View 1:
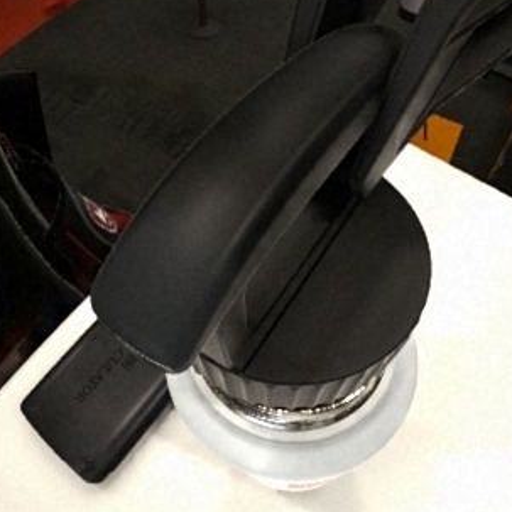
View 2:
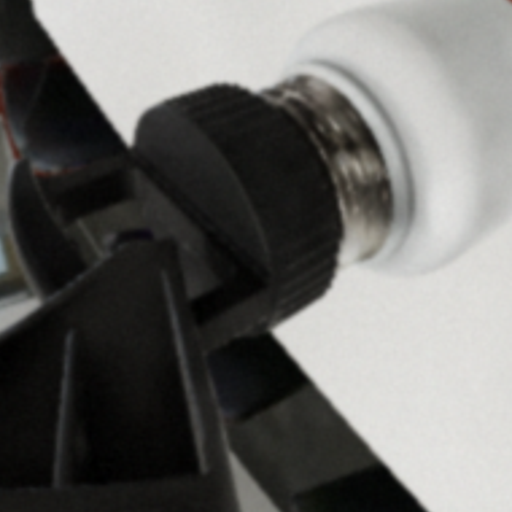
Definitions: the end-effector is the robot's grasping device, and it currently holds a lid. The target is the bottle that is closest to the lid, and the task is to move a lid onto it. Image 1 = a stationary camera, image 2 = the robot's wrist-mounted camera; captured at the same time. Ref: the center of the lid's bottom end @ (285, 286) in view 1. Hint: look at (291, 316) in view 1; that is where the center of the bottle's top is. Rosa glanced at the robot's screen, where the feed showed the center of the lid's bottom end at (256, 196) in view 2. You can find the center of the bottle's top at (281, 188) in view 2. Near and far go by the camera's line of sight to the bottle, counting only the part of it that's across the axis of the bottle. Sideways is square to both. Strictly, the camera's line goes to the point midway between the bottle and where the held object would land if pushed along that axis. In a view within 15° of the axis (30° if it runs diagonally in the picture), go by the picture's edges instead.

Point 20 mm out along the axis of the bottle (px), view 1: (292, 286)
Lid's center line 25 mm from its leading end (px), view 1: (291, 232)
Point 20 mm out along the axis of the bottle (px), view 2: (223, 211)
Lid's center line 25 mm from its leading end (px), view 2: (181, 231)
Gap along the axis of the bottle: 10.7 mm
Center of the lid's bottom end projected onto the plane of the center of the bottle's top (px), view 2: (287, 183)
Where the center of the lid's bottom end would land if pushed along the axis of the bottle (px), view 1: (285, 302)
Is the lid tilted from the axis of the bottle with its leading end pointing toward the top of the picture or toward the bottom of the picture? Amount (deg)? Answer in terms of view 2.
3° up
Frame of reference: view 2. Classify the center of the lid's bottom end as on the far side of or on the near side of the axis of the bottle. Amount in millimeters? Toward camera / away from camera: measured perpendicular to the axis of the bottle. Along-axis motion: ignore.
4.7 mm to the near side
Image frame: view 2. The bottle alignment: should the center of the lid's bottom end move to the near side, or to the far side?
Far side
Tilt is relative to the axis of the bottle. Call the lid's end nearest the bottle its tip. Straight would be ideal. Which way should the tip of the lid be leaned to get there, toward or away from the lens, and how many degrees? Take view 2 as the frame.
Toward the lens, 3°
